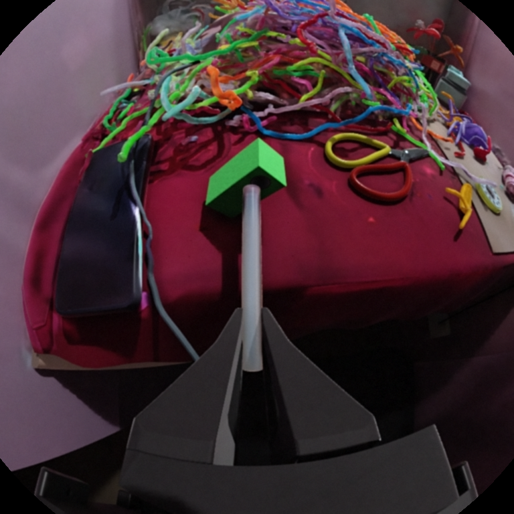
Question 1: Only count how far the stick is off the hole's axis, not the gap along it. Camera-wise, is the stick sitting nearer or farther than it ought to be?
farther
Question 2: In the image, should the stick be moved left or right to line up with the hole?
Right
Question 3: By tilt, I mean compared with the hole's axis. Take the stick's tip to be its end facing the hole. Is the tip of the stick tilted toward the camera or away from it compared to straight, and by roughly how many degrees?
Toward the camera, 7°
